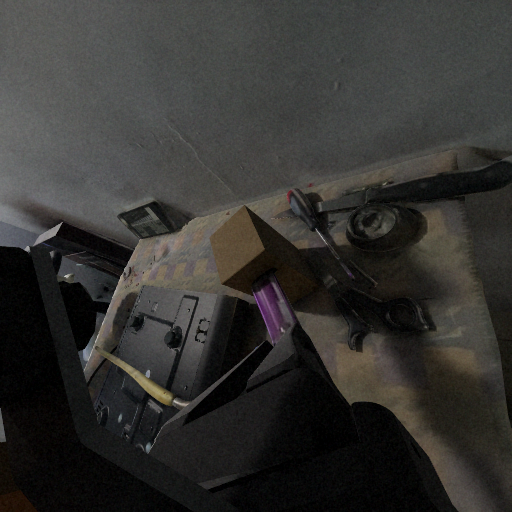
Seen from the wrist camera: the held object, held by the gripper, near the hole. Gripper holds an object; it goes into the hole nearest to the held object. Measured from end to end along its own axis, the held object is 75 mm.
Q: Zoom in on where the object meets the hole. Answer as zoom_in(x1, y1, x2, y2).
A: zoom_in(220, 260, 320, 360)
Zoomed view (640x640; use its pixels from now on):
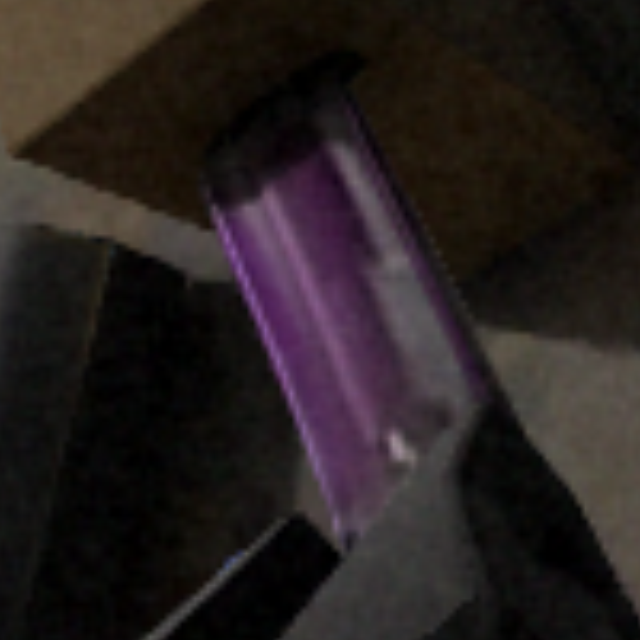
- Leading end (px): [268, 131]
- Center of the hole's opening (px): [280, 109]
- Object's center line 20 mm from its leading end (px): [330, 276]
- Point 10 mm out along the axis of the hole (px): [307, 174]
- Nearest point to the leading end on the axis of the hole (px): [290, 132]
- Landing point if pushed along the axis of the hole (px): [259, 108]
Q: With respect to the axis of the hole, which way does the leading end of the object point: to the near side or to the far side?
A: Near side
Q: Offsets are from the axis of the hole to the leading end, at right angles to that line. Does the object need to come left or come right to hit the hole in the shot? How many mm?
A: Right, 2.4 mm
